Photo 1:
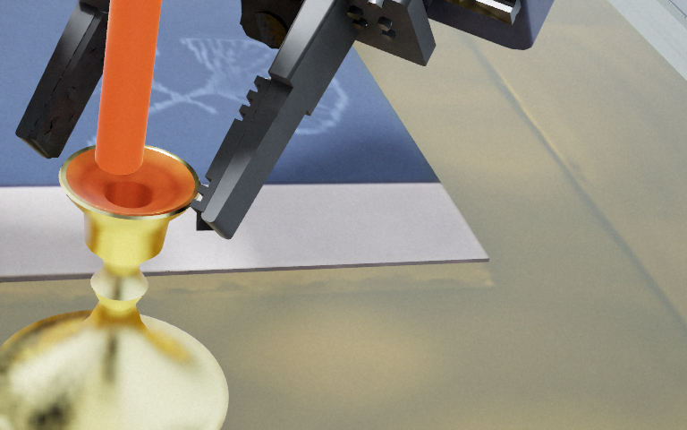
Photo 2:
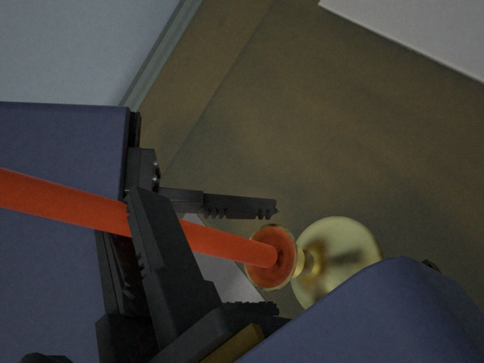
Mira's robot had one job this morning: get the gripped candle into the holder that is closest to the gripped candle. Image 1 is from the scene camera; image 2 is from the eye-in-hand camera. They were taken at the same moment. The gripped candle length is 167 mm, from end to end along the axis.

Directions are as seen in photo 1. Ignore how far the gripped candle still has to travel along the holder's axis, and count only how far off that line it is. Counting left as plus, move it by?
-3.4 mm
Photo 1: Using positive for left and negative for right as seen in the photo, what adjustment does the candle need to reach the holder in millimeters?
-3.4 mm
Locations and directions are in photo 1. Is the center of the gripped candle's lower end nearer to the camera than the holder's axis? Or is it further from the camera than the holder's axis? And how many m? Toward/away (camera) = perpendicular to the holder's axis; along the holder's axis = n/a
nearer, 0.0035 m
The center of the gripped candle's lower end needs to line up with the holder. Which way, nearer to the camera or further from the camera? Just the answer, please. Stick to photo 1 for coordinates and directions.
further
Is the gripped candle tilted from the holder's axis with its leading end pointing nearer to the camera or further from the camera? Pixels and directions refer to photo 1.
further
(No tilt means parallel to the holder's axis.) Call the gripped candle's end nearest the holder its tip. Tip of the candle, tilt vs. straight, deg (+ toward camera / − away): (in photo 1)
-3°
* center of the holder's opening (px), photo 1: (130, 177)
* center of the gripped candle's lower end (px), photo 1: (118, 162)
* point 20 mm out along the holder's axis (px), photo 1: (138, 107)
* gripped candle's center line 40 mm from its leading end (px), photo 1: (134, 18)
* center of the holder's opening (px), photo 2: (268, 256)
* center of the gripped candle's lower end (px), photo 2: (268, 256)
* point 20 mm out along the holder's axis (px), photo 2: (243, 252)
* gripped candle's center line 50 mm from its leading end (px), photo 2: (201, 239)
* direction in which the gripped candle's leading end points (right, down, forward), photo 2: [0.61, 0.27, 0.74]
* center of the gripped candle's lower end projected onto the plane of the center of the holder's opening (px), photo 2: (276, 258)
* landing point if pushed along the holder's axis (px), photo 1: (116, 183)
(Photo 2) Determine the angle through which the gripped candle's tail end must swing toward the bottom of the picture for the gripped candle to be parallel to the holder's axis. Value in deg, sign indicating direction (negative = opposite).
+3
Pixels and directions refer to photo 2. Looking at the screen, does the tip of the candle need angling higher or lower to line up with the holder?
Higher
